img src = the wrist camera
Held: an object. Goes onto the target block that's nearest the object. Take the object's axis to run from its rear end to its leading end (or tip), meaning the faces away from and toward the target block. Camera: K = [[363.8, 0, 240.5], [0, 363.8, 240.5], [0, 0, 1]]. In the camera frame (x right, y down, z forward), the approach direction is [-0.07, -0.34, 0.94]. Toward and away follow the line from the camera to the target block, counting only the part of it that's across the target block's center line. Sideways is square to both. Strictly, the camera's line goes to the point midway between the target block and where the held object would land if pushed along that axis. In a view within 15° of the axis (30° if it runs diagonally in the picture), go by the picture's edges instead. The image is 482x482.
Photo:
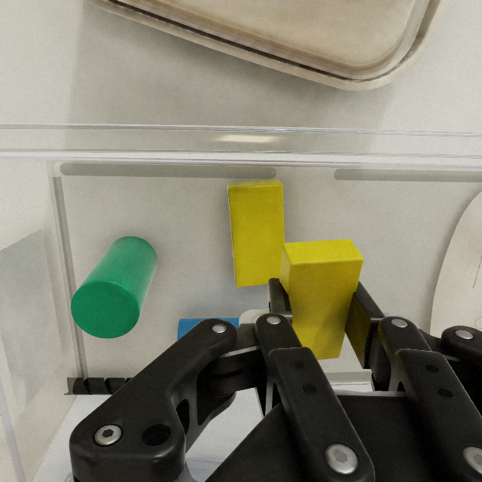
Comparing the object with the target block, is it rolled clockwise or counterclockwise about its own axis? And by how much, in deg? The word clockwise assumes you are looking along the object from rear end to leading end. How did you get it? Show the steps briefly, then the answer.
Across its leading end, its midline runs from [277, 296] to [339, 291]
Matched to the target block, that would run from [277, 297] to [339, 289]
So it's rolled about 3° clockwise
Answer: Clockwise, 3°

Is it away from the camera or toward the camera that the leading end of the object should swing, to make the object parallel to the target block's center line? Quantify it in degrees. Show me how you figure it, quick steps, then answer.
Leading end at [308, 293]
10 mm back along its center line: [315, 309]
If it were straight, that would be at [314, 304]
The difference has a component of 4.7 px away from the camera
At about 1.95 px/mm, that's 4.7 / 1.95 = 2.4 mm
Its rear end leans asin(2.4 / 10) = 14° that way, so its leading end points toward the camera
Answer: Away, 14°

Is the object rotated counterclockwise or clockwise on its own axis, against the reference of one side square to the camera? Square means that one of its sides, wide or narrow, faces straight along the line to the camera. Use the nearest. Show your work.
Across its leading end, its midline runs from [277, 296] to [339, 291]
Square to the camera, that would run from [278, 305] to [338, 281]
So it's rolled about 24° clockwise
Answer: Clockwise

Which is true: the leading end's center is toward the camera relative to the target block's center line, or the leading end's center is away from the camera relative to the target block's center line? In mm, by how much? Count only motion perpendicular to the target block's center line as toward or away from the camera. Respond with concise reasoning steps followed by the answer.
Leading end at [308, 293], target block at [258, 238]
Gap along the axis ≈ 44.5 mm
Pushed straight on, it lands at [289, 256]
Its miss has a component of 29.4 px away from the camera
Scale that way ≈ 1.62 px/mm
Offset = 29.4 / 1.62 = 18.1 mm
Answer: Away, 18.1 mm

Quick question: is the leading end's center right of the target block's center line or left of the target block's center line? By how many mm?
Right, 11.6 mm

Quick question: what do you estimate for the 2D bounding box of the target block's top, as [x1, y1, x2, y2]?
[227, 183, 286, 288]
